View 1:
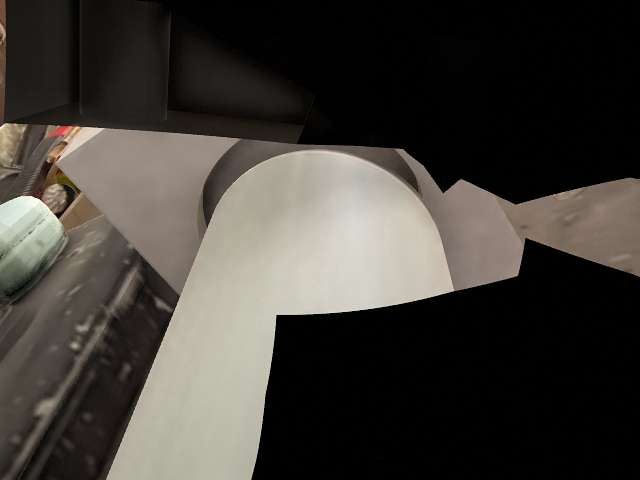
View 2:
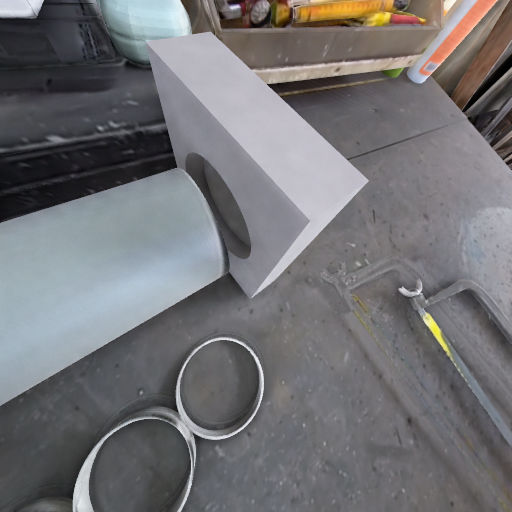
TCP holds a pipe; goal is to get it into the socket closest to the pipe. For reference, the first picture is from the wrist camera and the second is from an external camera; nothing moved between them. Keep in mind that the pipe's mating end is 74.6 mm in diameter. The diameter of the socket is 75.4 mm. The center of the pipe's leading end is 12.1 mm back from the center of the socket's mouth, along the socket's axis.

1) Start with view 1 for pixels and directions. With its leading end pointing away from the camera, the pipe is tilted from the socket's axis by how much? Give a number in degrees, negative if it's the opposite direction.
1
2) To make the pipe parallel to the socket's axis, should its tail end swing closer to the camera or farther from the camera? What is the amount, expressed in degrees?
farther, 1°
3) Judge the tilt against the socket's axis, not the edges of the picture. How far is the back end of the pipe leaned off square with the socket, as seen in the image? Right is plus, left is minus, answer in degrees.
-4°
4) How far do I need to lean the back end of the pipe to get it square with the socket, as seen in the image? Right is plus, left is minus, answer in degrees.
4°
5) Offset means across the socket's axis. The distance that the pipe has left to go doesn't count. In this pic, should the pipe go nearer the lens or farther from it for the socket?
Nearer
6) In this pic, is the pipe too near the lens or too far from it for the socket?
Too far
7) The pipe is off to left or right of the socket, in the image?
Right
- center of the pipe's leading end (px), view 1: (323, 259)
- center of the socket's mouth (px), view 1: (312, 228)
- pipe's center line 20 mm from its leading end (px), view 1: (320, 294)
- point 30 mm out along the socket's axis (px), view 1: (314, 277)
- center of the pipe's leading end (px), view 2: (201, 225)
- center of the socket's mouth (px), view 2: (216, 212)
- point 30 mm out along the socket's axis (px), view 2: (175, 234)
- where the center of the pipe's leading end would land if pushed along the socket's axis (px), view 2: (216, 216)
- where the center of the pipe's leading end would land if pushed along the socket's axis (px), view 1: (322, 240)
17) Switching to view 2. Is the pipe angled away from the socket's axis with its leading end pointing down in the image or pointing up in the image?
down
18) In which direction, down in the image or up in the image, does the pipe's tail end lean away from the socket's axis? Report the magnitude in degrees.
up, 4°
